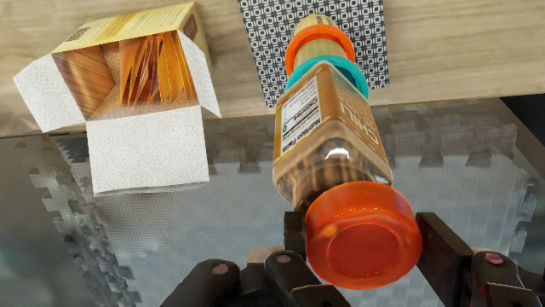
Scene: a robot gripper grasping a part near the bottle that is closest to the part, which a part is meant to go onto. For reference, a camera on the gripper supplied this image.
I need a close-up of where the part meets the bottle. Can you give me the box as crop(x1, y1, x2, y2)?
crop(230, 107, 430, 307)
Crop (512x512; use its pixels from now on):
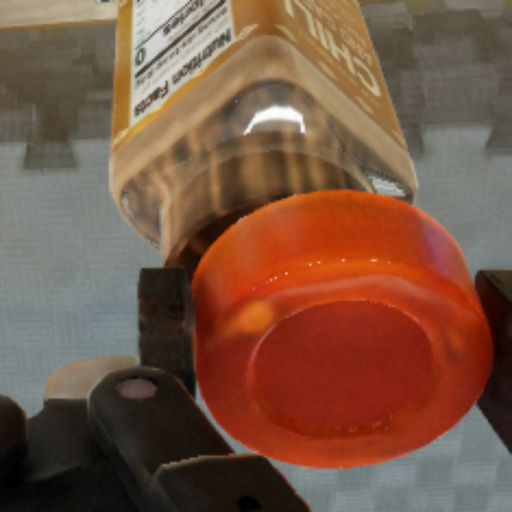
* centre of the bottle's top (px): (275, 286)
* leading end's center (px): (327, 301)
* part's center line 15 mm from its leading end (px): (343, 371)
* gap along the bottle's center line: 2.4 mm
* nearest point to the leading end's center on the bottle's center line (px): (277, 296)
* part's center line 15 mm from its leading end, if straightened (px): (341, 373)
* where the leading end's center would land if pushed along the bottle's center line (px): (325, 291)
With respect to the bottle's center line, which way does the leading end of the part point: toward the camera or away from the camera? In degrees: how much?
away, 1.7°
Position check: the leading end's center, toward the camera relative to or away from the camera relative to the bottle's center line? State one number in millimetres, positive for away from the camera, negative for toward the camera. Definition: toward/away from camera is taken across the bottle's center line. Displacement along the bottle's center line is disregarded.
+2.6
